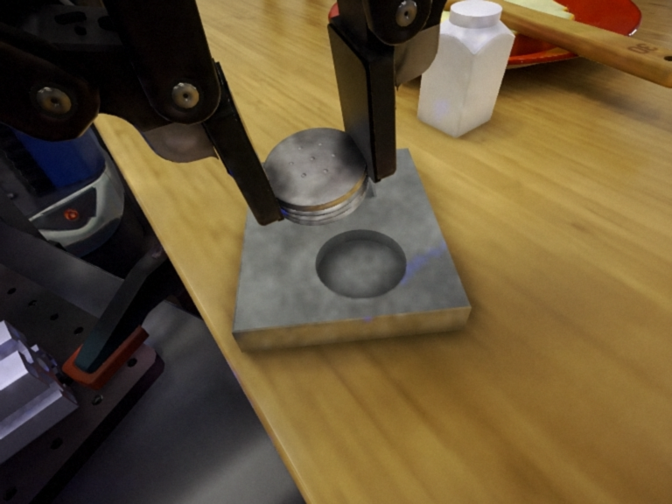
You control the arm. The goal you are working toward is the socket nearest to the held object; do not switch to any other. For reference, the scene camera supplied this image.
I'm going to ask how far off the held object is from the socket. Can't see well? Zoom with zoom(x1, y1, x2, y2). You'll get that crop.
zoom(190, 50, 500, 360)
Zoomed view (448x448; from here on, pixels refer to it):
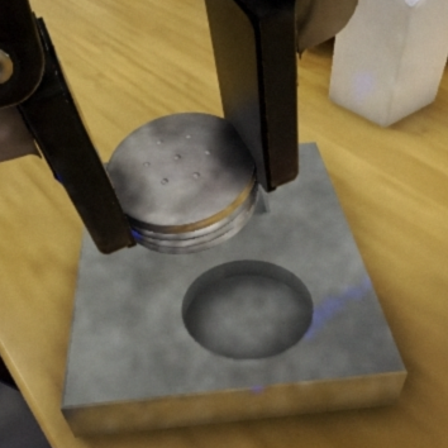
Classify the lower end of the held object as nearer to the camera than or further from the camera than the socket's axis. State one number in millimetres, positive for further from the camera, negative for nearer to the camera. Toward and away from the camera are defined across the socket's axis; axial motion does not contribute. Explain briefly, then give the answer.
Lower end at (186, 193), socket at (246, 305)
Gap along the axis ≈ 42.7 mm
Pushed straight in, it lands at (201, 323)
Its miss has a component of 14.7 px nearer to the camera
Scale that way ≈ 2.82 px/mm
Offset = 14.7 / 2.82 = 5.2 mm
Answer: -5.2
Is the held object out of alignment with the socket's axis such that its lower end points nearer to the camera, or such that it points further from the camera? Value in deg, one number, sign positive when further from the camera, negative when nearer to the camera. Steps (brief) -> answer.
Lower end at (186, 193)
10 mm back along its center line: (177, 160)
If it were straight, that would be at (181, 152)
The difference has a component of 6.2 px nearer to the camera
At about 2.88 px/mm, that's 6.2 / 2.88 = 2.2 mm
Its tail end leans asin(2.2 / 10) = 13° that way, so its lower end points further from the camera
Answer: 13
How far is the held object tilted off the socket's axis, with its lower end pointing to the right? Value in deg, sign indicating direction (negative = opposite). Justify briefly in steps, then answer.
Lower end at (186, 193)
10 mm back along its center line: (177, 160)
If it were straight, that would be at (181, 152)
The difference has a component of 4.3 px to the left
At about 5.13 px/mm, that's 4.3 / 5.13 = 0.8 mm
Its tail end leans asin(0.8 / 10) = 5° that way, so its lower end points to the right
Answer: 5
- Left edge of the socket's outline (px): (181, 310)
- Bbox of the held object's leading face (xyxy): [115, 140, 259, 254]
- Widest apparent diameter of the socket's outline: 132 px
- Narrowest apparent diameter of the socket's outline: 99 px
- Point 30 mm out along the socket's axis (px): (245, 220)
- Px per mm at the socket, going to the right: 3.7
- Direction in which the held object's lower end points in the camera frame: [0.13, 0.50, 0.86]
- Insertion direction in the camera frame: [0.06, 0.68, 0.73]
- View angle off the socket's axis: 41 degrees
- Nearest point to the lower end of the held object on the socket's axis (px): (244, 175)
